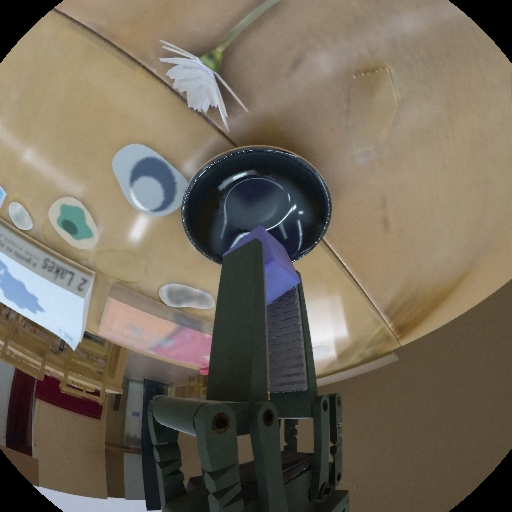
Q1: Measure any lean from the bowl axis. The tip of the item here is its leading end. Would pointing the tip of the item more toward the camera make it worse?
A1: No
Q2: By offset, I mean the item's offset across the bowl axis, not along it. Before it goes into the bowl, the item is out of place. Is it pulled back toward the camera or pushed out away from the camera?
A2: Pushed out
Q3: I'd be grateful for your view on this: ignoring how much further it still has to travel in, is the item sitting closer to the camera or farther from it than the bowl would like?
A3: farther
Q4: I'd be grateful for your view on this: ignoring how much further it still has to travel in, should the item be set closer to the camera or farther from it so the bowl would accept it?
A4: closer
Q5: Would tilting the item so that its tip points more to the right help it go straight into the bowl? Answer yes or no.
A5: yes
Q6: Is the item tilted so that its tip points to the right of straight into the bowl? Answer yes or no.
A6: no
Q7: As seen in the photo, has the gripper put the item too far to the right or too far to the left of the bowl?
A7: It has put it too far to the left.
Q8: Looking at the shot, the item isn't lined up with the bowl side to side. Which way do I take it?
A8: Right
